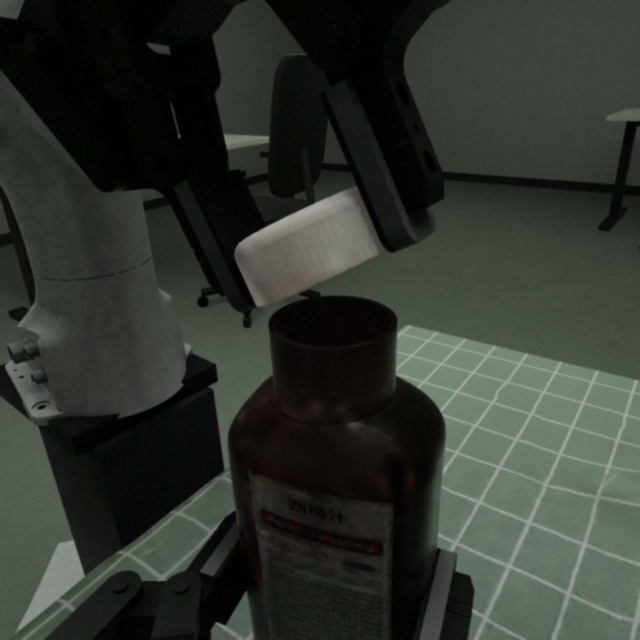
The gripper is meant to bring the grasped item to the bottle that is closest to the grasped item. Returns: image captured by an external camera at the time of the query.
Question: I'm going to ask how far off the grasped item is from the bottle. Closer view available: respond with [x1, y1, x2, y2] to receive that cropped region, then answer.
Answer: [230, 130, 480, 380]
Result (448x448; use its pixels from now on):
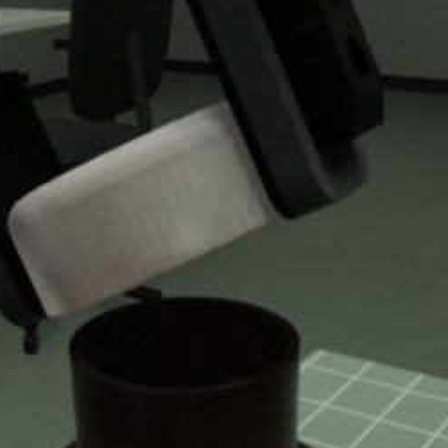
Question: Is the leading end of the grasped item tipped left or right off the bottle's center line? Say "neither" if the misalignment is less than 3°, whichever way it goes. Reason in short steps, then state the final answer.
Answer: Leading end at (179, 256)
10 mm back along its center line: (150, 192)
If it were straight, that would be at (177, 188)
The difference has a component of 27.5 px left
At about 7.1 px/mm, that's 27.5 / 7.1 = 3.9 mm
Its rear end leans asin(3.9 / 10) = 23° that way, so its leading end points right
Answer: Right
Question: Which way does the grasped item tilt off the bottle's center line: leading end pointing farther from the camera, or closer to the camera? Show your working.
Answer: If it were straight, the grasped item would be seen about 70° from end-on
It's seen about 86° from end-on
Its rear end leans 86 - 70 = 16° farther from the camera, so its leading end points closer to the camera
Answer: Closer
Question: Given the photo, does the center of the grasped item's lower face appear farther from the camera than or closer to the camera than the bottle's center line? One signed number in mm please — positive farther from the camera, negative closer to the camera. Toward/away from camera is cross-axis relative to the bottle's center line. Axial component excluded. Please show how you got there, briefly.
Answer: Leading end at (179, 256), bottle at (184, 339)
Gap along the axis ≈ 13.3 mm
Pushed straight on, it lands at (182, 340)
Its miss has a component of 0.6 px closer to the camera
Scale that way ≈ 2.79 px/mm
Offset = 0.6 / 2.79 = 0.2 mm
Answer: -0.2
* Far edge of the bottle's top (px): (182, 296)
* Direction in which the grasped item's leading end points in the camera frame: [0.42, 0.90, 0.14]
